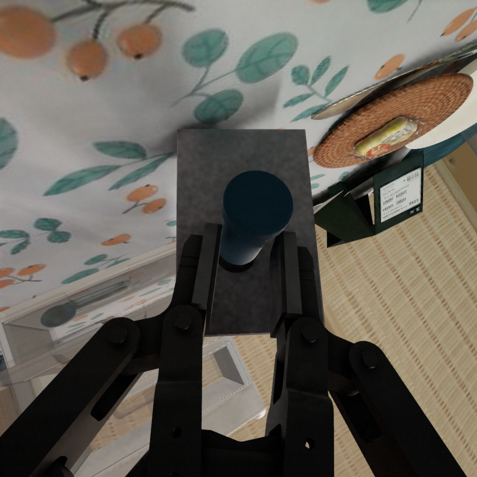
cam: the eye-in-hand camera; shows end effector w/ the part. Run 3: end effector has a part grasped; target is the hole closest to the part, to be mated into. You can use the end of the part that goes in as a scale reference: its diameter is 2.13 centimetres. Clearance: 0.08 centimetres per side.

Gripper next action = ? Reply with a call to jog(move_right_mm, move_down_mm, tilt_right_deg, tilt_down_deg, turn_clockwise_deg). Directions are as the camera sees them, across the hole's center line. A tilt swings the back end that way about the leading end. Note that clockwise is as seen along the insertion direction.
jog(-0.1, 0.3, -6, 6, 0)
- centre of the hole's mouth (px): (236, 251)
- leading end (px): (238, 244)
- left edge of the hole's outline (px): (214, 251)
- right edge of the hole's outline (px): (257, 251)
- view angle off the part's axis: 22 degrees
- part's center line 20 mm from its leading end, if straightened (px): (240, 233)
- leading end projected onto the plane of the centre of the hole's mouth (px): (236, 251)
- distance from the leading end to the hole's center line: 0.3 mm
